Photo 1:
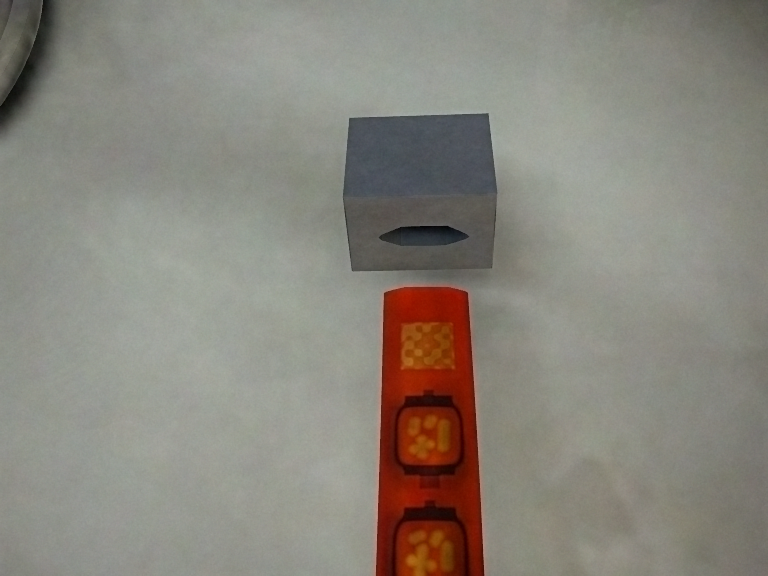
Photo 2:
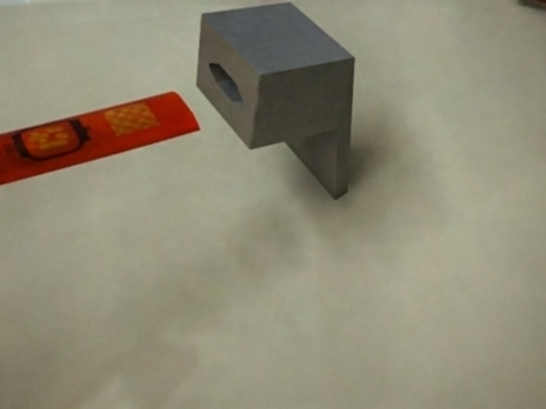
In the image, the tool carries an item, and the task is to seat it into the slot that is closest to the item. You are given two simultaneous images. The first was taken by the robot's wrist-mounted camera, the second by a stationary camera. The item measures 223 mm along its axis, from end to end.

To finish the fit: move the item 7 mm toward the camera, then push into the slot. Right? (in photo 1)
No. Tilt the item's tail end 4 degrees toward the camera, pivoting on its leading end. Then make that move, and guide it straight in.
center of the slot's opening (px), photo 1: (423, 236)
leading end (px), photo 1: (425, 291)
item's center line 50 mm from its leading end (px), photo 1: (428, 466)
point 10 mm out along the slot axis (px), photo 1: (424, 263)
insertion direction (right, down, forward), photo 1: [0.02, -0.74, 0.67]
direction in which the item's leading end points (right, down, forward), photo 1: [0.02, -0.79, 0.61]
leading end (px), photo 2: (186, 109)
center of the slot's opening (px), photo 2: (225, 82)
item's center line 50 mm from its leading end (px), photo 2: (28, 150)
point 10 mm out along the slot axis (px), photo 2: (197, 88)
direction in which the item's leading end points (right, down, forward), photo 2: [0.87, -0.30, 0.41]
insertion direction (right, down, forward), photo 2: [0.86, -0.24, 0.46]
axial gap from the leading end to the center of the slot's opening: 14 mm
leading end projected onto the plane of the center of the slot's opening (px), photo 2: (224, 101)
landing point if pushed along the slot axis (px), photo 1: (425, 254)
